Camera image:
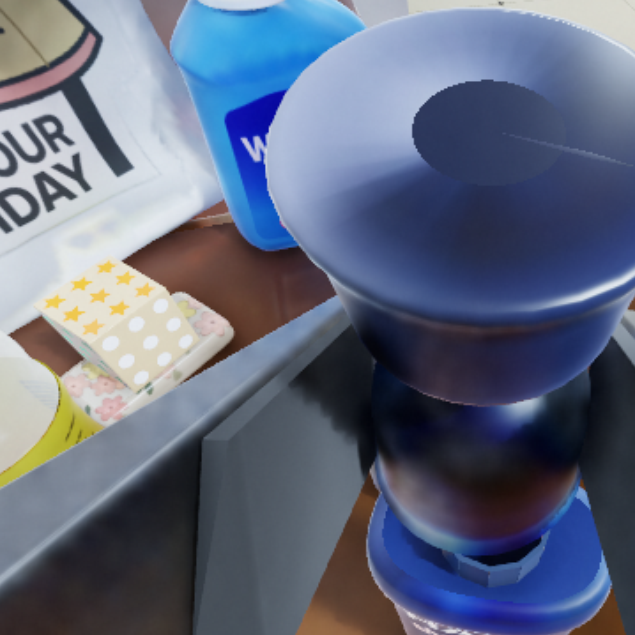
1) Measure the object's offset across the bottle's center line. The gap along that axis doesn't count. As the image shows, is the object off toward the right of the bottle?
No

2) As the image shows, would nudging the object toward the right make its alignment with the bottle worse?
No

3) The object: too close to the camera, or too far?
Too close

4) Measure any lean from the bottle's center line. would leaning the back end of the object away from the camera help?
yes

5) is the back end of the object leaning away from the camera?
no

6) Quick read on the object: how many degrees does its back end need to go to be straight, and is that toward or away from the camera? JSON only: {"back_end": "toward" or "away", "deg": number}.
{"back_end": "away", "deg": 7.3}
